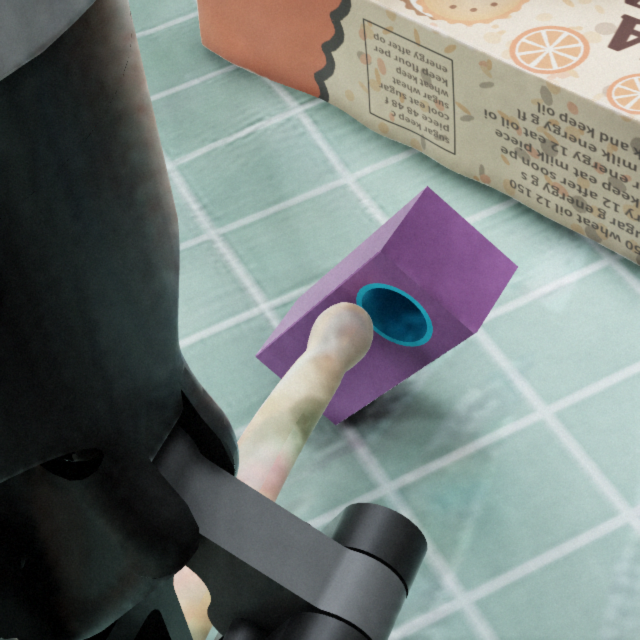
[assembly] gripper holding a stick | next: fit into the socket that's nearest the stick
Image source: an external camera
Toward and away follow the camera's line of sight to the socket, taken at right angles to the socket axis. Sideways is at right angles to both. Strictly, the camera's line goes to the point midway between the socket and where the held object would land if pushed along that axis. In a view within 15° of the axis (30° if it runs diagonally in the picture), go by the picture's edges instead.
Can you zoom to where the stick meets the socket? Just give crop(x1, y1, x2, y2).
crop(170, 210, 490, 530)
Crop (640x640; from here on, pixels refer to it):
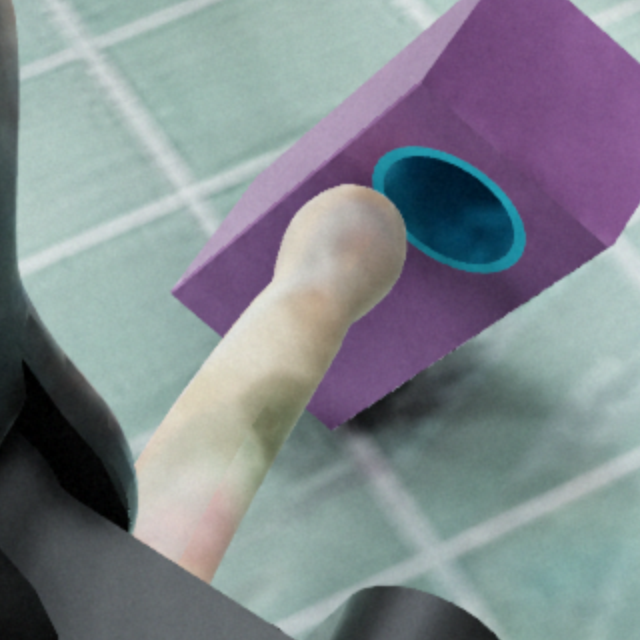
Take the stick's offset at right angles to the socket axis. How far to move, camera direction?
4.5 mm toward the camera.
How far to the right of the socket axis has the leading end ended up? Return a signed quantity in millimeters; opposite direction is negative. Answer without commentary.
-7.9
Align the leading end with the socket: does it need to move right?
yes
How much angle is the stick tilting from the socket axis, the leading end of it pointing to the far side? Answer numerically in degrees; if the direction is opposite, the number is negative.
+5
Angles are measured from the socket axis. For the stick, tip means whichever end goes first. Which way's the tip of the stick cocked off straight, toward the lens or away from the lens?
Away
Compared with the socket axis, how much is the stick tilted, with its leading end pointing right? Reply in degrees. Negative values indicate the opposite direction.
-5
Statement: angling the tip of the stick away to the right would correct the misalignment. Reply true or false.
true
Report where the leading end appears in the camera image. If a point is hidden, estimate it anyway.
(372, 202)
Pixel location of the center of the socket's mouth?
(448, 210)
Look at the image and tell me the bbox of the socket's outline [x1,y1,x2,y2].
[384, 156, 513, 263]
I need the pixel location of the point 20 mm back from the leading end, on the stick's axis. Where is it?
(307, 320)
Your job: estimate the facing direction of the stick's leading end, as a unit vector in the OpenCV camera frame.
[0.39, -0.68, 0.62]
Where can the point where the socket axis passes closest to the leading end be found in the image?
(439, 222)
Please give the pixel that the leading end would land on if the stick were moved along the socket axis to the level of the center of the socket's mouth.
(380, 190)
